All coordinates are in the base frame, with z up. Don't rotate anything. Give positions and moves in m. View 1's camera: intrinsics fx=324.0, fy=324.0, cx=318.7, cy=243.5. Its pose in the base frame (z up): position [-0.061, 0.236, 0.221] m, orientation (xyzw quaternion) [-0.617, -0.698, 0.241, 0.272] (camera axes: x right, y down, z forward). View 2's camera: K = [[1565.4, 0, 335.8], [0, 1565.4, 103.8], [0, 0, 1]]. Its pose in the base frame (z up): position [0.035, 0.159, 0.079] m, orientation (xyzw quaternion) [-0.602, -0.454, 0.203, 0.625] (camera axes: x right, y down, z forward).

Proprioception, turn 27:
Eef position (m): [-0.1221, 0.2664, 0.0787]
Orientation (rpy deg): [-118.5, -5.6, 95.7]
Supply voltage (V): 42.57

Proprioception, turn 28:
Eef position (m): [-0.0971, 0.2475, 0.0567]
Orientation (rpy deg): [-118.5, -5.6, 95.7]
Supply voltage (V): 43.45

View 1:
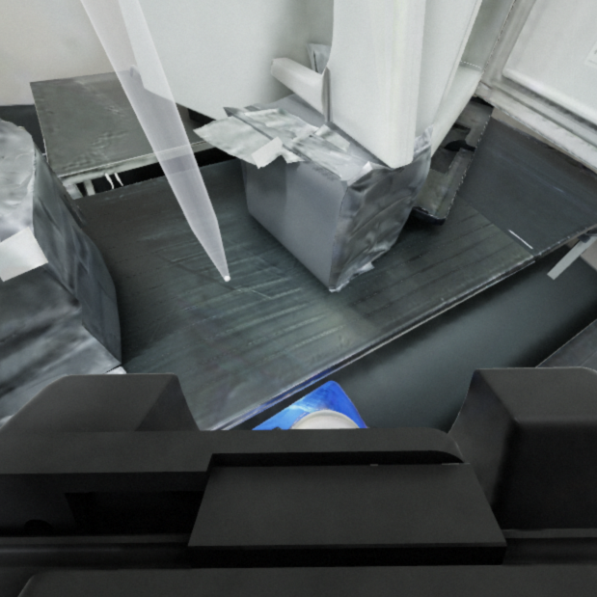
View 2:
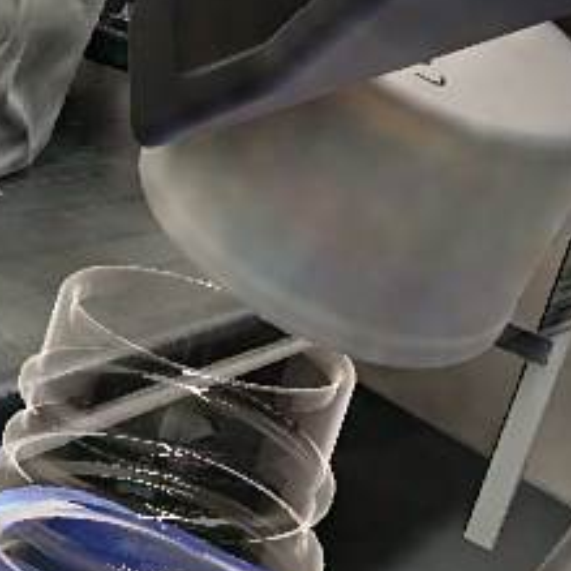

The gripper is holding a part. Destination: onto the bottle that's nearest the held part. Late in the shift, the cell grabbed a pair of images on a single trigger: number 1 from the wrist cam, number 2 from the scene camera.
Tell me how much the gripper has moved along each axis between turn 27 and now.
[0.0250, -0.0189, -0.0220]
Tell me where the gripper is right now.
[-0.0971, 0.2475, 0.0567]
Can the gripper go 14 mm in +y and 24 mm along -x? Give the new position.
[-0.1211, 0.2615, 0.0567]
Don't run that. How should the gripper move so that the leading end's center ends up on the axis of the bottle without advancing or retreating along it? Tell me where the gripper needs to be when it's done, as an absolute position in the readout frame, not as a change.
[-0.1070, 0.2445, 0.0567]
